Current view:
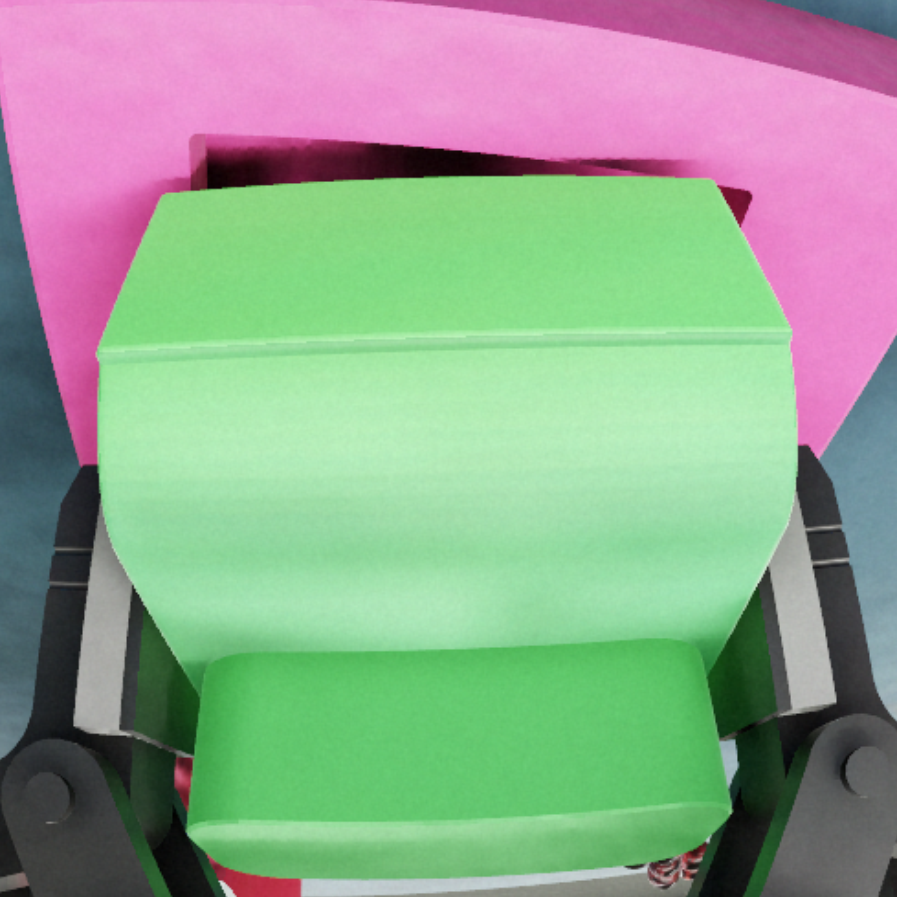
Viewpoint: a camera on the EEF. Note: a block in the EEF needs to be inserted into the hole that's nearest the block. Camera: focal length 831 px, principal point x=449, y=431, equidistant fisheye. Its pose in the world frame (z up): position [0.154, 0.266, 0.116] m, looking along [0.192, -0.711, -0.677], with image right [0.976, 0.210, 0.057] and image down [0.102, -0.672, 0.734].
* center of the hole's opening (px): x=446, y=368
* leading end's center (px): x=442, y=383
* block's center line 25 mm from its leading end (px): x=449, y=540
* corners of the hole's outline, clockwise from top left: x=188, y=133, x=754, y=191, x=610, y=522, x=217, y=505
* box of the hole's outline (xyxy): [188, 133, 754, 522]
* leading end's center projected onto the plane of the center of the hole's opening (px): x=440, y=354
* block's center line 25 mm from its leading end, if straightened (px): x=454, y=540
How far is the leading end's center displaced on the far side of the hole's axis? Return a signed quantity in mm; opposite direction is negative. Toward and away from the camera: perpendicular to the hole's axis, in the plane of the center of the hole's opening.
-2.8
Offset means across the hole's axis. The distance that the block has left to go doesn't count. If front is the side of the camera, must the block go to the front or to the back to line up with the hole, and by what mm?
To the back, 2.8 mm.
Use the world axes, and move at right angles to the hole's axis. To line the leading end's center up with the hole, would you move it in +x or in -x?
+x
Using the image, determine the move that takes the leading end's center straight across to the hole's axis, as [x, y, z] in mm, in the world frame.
[1.4, -2.6, 0.0]
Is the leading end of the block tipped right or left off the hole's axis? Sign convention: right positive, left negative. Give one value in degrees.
1
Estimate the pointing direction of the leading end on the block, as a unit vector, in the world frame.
[0.02, 0.01, -1.00]
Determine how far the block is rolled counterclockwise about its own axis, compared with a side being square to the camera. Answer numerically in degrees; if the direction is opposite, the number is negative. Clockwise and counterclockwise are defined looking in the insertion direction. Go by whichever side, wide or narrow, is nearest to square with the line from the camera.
-1
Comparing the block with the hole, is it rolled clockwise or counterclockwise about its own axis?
counterclockwise
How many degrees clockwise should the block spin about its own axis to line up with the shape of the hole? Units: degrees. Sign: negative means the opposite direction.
9
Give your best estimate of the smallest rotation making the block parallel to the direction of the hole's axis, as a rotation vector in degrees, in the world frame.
[0, 1, 0]
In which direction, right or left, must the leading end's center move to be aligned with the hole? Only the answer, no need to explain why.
right
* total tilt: 1°
